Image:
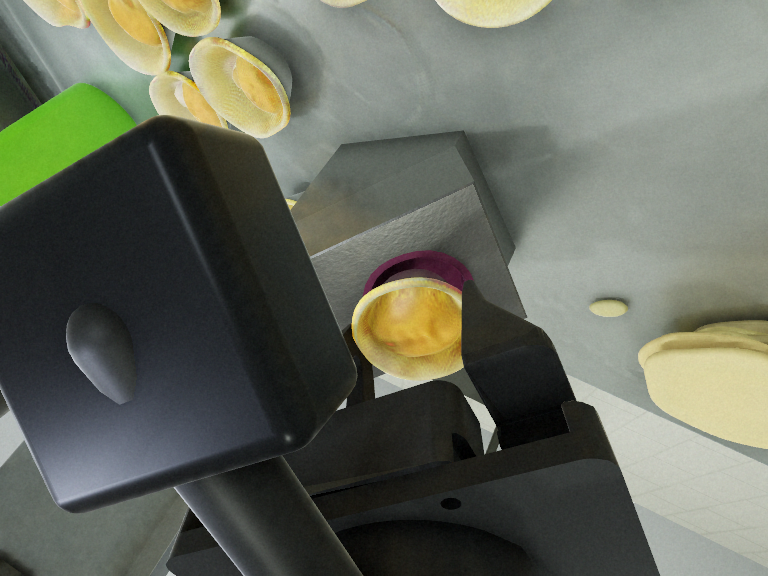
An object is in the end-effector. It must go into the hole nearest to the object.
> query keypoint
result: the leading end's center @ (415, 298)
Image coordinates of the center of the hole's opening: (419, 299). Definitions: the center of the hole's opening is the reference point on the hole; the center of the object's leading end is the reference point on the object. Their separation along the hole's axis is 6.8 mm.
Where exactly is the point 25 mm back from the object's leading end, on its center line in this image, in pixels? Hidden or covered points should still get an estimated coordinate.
(416, 336)
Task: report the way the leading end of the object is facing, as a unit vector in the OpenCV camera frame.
[0.04, -0.57, 0.82]
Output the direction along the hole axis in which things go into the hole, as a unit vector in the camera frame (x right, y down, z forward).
[-0.08, -0.59, 0.80]
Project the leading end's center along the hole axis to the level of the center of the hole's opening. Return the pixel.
(413, 289)
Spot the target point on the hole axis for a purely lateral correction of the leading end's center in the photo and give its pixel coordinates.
(421, 309)
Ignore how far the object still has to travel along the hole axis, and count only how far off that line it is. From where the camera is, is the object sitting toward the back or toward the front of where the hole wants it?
front
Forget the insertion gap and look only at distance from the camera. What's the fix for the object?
Move it away from the camera.
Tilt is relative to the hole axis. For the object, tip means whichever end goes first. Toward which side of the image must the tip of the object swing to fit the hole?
Left
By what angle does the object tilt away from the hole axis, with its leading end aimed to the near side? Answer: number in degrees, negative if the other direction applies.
-3
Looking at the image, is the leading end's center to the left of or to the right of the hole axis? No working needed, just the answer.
left
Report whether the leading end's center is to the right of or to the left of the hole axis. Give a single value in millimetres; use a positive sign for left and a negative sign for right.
1.3
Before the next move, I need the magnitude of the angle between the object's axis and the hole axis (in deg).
7°
